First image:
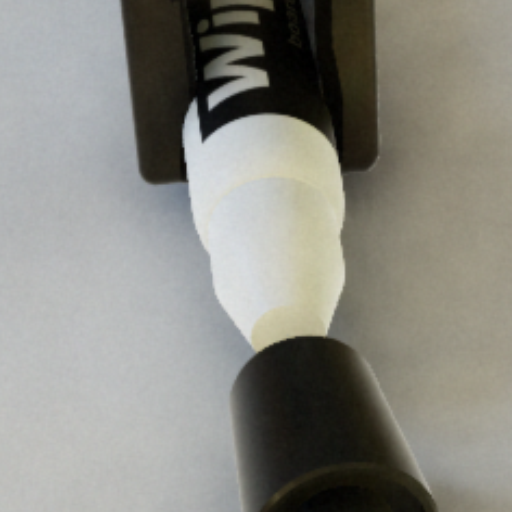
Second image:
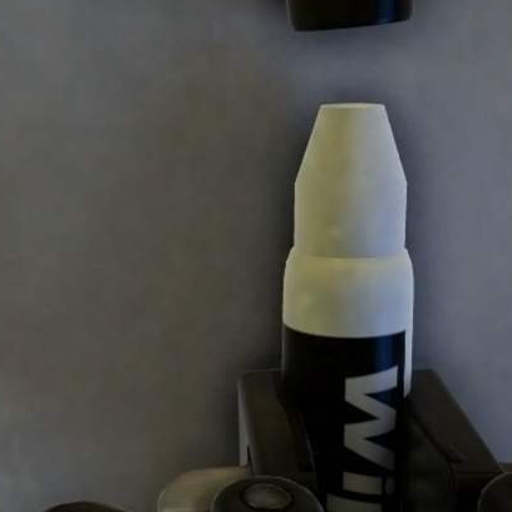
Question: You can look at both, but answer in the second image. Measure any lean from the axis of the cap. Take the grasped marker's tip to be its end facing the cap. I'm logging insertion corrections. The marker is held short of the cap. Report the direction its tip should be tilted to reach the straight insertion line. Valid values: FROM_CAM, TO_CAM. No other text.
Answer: TO_CAM
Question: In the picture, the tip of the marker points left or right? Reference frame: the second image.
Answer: right
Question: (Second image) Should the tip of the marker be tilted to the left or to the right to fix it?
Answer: The tip should be tilted to the left.
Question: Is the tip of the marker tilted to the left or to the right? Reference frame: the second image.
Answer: The tip is tilted to the right.
